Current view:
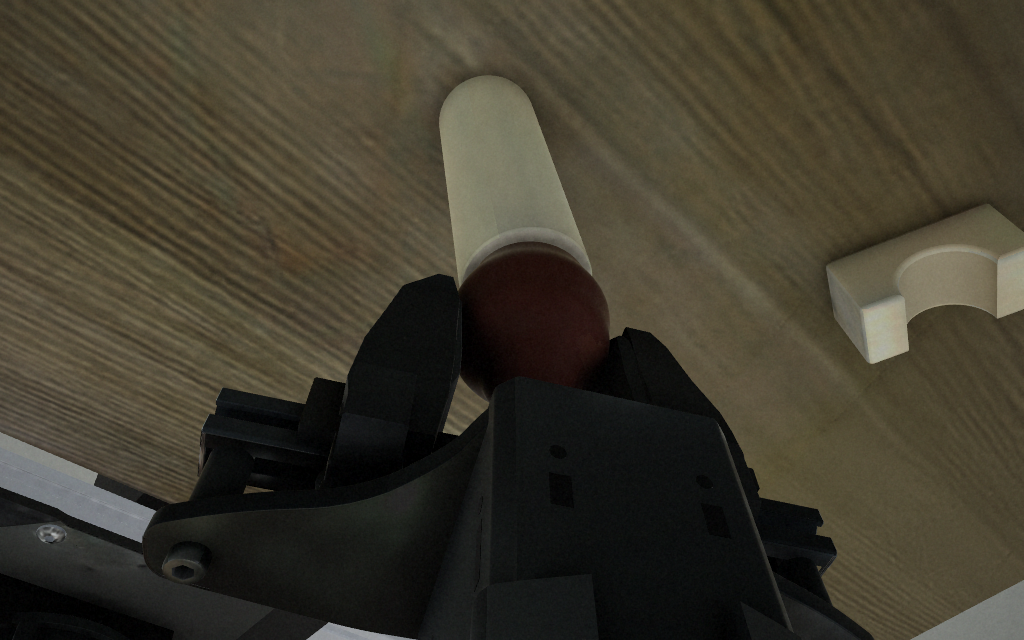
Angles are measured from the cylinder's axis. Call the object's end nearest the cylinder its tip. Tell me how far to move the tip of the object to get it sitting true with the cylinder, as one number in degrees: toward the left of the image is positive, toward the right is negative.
8°
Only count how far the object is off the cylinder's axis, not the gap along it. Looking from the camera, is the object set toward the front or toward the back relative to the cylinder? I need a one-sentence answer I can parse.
It is set toward the front.
